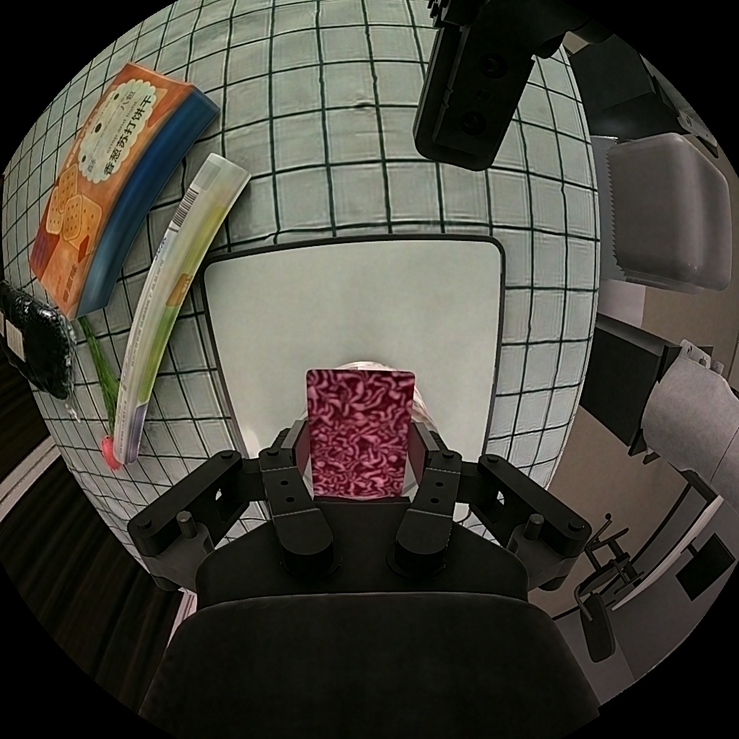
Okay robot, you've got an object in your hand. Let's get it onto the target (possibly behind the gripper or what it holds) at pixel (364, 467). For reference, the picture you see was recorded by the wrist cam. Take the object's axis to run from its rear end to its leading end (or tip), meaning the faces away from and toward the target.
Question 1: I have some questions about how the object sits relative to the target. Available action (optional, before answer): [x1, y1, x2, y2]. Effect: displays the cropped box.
[180, 230, 540, 590]
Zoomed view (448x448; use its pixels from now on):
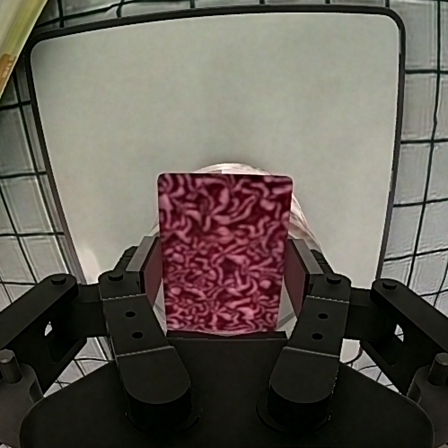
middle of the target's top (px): (230, 295)
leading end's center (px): (221, 263)
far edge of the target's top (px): (232, 357)
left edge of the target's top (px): (130, 295)
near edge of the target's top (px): (228, 206)
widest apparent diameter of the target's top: 198 px
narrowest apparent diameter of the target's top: 149 px
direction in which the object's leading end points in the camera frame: [-0.04, -0.30, 0.95]
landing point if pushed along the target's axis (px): (221, 257)

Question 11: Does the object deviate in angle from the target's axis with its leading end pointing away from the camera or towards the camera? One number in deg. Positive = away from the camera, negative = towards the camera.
+5

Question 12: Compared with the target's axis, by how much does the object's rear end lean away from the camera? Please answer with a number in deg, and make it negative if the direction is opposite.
-5

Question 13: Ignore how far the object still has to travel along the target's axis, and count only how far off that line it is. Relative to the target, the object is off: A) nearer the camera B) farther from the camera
A

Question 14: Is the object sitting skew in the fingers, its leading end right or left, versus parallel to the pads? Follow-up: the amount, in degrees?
Hard to tell from this view: probably between 10° left and 21° right. A closer look or another angle would help.
